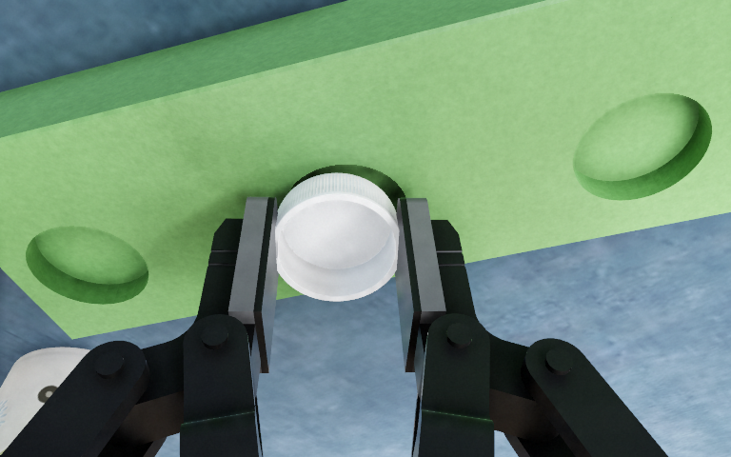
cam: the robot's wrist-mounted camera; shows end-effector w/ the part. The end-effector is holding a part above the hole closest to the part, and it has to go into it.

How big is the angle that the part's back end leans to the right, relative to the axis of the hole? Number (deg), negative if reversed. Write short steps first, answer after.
Leading end at x=336, y=221
10 mm back along its center line: x=337, y=243
If it were straight, that would be at x=336, y=249
The difference has a component of 0.2 px to the right
At about 3.99 px/mm, that's 0.2 / 3.99 = 0.1 mm
Its back end leans asin(0.1 / 10) = 1° that way, so its leading end points to the left
Answer: 1

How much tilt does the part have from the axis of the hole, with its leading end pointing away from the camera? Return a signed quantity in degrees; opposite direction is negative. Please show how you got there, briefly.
Leading end at x=336, y=221
10 mm back along its center line: x=337, y=243
If it were straight, that would be at x=336, y=249
The difference has a component of 5.3 px nearer to the camera
At about 2.76 px/mm, that's 5.3 / 2.76 = 1.9 mm
Its back end leans asin(1.9 / 10) = 11° that way, so its leading end points further from the camera
Answer: 11
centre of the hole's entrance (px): x=345, y=213
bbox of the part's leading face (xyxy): [278, 170, 395, 268]
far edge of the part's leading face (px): x=337, y=268
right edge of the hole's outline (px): x=408, y=212
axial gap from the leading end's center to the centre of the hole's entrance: 3.0 mm
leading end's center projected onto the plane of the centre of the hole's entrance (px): x=336, y=214
